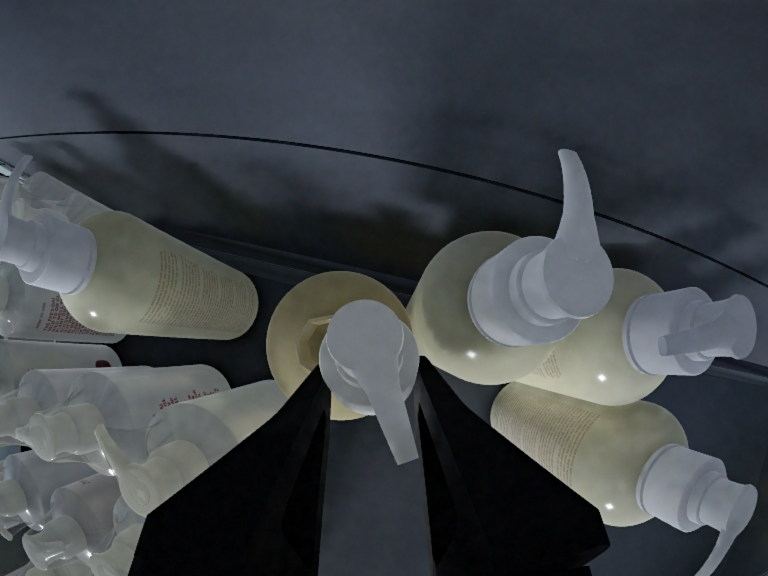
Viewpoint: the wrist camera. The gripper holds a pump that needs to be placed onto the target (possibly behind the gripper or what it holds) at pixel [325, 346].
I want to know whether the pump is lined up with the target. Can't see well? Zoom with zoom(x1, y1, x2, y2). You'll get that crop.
zoom(220, 270, 470, 520)
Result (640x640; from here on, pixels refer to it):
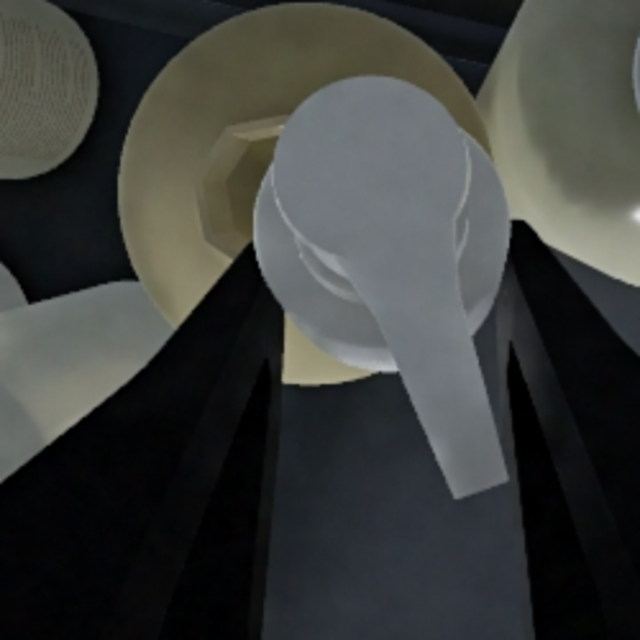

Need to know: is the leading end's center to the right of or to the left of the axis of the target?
right

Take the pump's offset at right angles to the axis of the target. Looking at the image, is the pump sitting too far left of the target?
No

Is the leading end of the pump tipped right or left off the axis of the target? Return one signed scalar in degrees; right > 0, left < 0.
0

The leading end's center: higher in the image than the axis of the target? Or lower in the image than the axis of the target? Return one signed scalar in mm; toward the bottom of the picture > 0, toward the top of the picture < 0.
8.2

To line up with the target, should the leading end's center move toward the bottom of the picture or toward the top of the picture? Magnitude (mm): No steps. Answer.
up, 8.2 mm

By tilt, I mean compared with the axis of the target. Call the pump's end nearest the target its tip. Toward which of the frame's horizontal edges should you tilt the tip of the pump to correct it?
Toward the top edge

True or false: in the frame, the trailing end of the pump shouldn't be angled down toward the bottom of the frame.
False

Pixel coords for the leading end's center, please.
(388, 260)

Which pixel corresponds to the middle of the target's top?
(270, 195)

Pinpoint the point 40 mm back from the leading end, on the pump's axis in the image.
(369, 163)

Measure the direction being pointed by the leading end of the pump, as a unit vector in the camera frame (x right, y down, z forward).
[0.01, 0.44, 0.90]

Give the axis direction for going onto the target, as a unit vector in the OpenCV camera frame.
[0.02, 0.15, 0.99]

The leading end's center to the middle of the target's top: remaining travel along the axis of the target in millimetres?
Hard to tell from nearly end-on: roughly 7 to 22 mm. A side view would settle it.

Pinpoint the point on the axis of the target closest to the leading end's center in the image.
(253, 195)

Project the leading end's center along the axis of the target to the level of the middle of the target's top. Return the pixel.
(393, 253)
